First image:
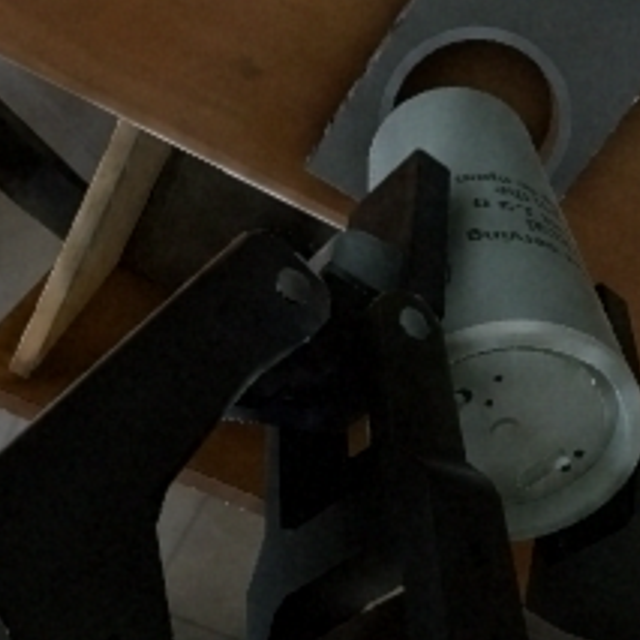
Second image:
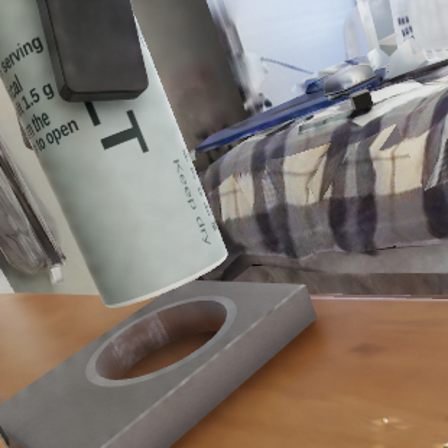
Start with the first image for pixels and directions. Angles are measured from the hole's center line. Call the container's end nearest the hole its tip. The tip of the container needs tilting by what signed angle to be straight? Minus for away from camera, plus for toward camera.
-9°
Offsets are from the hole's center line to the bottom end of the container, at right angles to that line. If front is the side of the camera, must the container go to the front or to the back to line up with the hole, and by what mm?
To the front, 4.0 mm.
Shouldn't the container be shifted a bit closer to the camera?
Yes
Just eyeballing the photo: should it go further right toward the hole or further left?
It should go further right.
